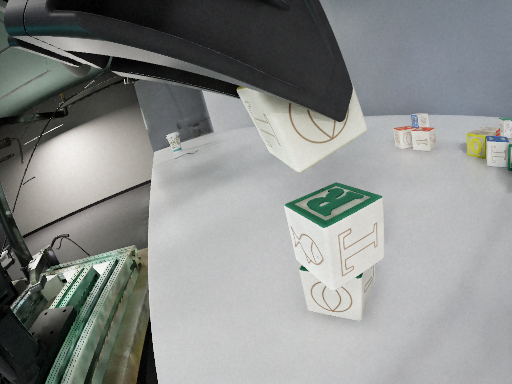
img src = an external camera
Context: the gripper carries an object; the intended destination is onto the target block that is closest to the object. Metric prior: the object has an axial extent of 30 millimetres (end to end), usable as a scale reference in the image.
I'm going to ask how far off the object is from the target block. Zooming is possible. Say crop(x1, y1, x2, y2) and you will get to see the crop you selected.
crop(240, 60, 420, 240)
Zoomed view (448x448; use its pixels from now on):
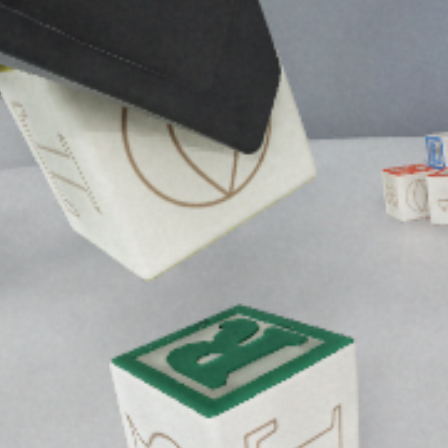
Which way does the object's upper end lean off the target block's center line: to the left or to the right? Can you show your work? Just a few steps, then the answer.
Leading end at [187, 205]
10 mm back along its center line: [162, 147]
If it were straight, that would be at [173, 140]
The difference has a component of 11.5 px to the left
At about 6.79 px/mm, that's 11.5 / 6.79 = 1.7 mm
Its upper end leans asin(1.7 / 10) = 10° that way, so its leading end points to the right
So: Left
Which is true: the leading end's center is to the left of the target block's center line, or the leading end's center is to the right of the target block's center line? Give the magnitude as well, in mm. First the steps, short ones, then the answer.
Leading end at [187, 205], target block at [227, 348]
Gap along the axis ≈ 23.6 mm
Pushed straight on, it lands at [214, 348]
Its miss has a component of 12.7 px to the left
Scale that way ≈ 6.13 px/mm
Offset = 12.7 / 6.13 = 2.1 mm
So: Left, 2.1 mm
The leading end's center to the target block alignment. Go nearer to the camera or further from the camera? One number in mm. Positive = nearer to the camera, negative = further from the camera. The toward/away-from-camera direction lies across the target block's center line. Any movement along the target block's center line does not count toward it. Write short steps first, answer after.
Leading end at [187, 205], target block at [227, 348]
Gap along the axis ≈ 23.6 mm
Pushed straight on, it lands at [214, 348]
Its miss has a component of 2.4 px further from the camera
Scale that way ≈ 2.51 px/mm
Offset = 2.4 / 2.51 = 1.0 mm
So: 1.0
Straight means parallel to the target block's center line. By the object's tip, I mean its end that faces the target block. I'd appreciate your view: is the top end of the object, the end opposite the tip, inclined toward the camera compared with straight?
Yes
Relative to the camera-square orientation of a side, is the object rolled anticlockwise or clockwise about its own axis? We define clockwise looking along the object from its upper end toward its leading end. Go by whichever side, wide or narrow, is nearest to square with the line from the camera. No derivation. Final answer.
Anticlockwise
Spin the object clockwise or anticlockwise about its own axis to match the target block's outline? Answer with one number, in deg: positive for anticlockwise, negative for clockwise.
9
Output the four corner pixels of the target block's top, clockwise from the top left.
[105, 358], [239, 301], [359, 336], [208, 417]
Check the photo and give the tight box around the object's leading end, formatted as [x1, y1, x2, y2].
[72, 149, 323, 287]
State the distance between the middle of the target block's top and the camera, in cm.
9.8 cm
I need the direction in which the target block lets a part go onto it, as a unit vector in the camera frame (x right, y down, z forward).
[0.26, 0.91, 0.31]
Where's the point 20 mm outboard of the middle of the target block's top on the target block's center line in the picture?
[205, 227]
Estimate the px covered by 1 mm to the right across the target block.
6.2
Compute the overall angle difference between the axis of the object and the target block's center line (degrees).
16°
